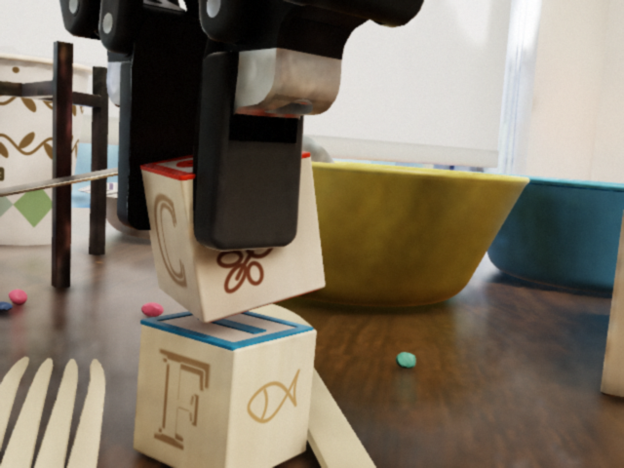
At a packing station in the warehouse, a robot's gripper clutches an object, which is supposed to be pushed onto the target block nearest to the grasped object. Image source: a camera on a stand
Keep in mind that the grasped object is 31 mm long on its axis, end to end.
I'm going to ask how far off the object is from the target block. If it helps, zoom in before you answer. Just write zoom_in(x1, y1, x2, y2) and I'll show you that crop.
zoom_in(100, 128, 440, 468)
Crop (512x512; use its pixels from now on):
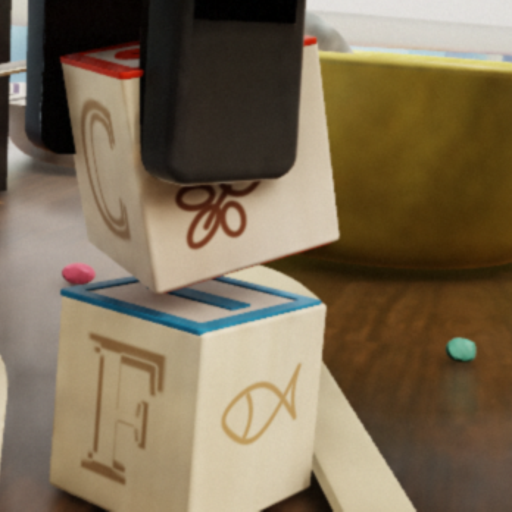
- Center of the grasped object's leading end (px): (210, 242)
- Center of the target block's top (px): (195, 293)
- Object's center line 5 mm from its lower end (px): (206, 211)
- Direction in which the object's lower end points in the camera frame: [0.10, 0.96, 0.27]
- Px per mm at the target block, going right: 6.7
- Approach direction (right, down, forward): [-0.08, 0.99, 0.11]
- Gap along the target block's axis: 8 mm
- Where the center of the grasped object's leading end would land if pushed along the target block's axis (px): (207, 291)
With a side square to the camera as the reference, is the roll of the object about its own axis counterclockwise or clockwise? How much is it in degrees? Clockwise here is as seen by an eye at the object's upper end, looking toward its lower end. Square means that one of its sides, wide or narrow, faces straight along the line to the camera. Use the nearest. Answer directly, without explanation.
Counterclockwise, 23 degrees
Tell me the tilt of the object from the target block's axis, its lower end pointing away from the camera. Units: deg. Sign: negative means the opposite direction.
8
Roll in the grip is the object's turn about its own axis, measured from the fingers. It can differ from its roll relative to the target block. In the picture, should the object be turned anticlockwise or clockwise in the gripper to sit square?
anticlockwise
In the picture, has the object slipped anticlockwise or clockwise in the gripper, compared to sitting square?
clockwise
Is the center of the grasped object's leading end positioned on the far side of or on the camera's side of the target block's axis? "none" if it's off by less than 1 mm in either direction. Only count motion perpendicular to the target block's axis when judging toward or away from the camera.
Far side
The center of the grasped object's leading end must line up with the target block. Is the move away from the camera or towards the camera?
Towards
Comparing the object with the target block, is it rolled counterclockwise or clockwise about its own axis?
Clockwise
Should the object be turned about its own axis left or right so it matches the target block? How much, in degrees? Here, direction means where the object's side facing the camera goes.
Right, 24 degrees
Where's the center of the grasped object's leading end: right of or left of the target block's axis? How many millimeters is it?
Right, 2 mm
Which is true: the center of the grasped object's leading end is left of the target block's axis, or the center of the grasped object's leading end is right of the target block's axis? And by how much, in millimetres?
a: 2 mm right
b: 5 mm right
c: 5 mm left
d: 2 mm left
a
